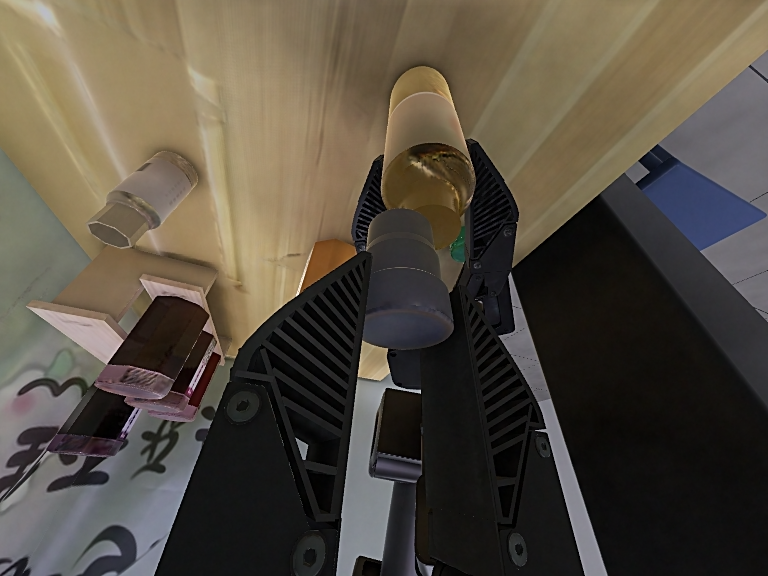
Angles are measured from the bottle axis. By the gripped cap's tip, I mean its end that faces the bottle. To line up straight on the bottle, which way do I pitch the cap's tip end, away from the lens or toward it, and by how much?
Away from the lens, 4°
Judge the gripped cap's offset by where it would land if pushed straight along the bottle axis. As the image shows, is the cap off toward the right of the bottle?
No
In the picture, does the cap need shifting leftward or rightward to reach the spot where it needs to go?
It needs shifting rightward.
